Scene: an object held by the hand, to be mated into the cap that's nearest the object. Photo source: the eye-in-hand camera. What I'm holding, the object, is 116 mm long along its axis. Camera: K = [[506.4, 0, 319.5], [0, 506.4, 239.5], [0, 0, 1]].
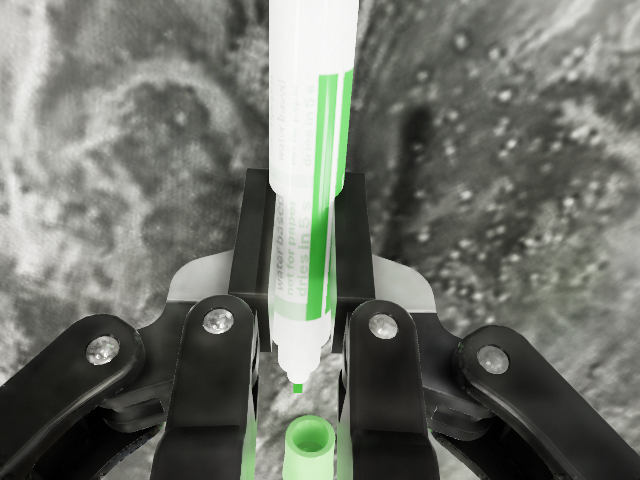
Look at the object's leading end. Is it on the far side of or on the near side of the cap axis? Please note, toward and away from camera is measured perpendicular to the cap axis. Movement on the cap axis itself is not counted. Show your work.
Leading end at [297, 389], cap at [310, 435]
Gap along the axis ≈ 28.7 mm
Pushed straight in, it lands at [295, 447]
Its miss has a component of 12.6 px to the near side
Scale that way ≈ 2.6 px/mm
Offset = 12.6 / 2.6 = 4.8 mm
=> near side
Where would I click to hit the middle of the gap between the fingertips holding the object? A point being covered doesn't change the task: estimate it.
[305, 199]
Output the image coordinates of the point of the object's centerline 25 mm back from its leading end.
[300, 328]
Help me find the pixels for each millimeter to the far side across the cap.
2.5
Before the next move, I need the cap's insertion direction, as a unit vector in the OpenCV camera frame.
[-0.05, 0.84, 0.55]
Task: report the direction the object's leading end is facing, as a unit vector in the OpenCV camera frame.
[-0.05, 0.84, 0.54]
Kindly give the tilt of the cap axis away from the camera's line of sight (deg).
36°
